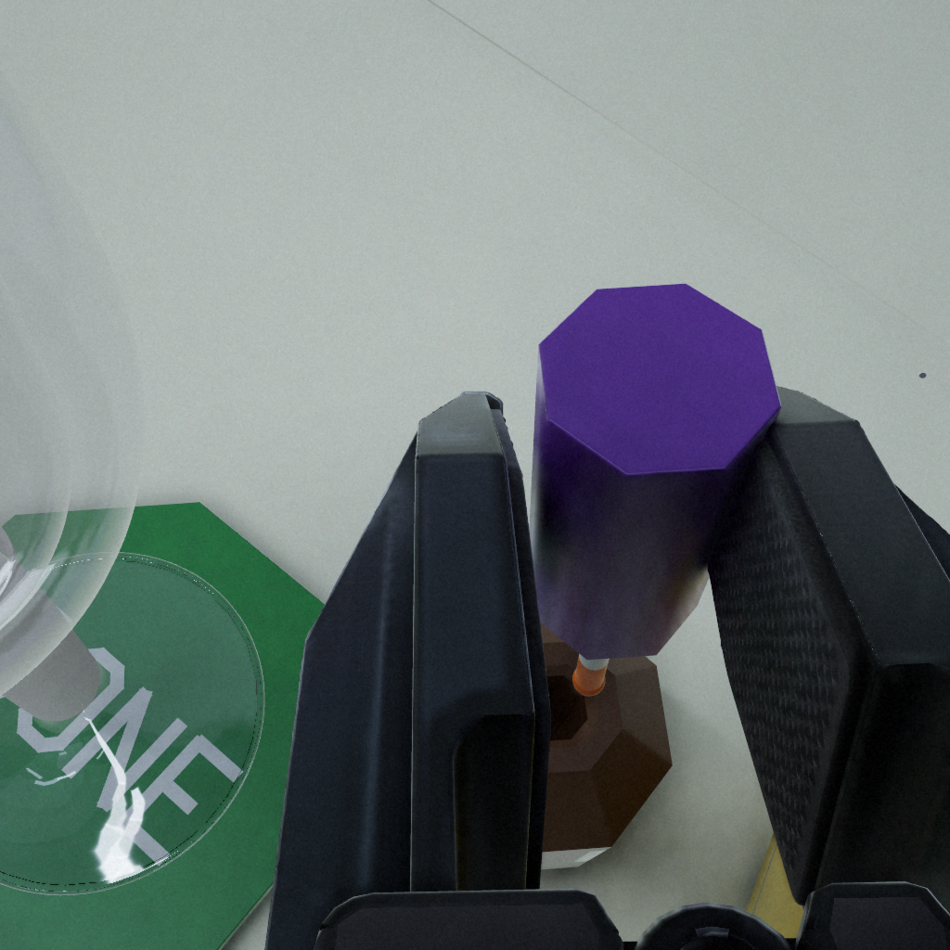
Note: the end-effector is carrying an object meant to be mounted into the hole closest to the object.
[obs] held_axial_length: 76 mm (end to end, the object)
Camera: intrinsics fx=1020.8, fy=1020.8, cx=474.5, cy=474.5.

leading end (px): (587, 684)
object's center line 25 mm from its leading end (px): (602, 618)
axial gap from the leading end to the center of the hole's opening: 29 mm
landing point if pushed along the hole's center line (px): (556, 729)
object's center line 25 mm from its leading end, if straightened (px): (624, 630)

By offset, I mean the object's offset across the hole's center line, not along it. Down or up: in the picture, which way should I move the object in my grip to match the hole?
up

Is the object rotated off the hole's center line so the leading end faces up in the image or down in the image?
down

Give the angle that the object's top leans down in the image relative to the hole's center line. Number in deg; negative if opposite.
-3.5

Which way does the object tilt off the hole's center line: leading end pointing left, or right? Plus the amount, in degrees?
6.0 deg right

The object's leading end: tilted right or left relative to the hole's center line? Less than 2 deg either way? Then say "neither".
right

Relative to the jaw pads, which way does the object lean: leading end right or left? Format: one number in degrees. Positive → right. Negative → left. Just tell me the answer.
0.1
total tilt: 6.9 deg
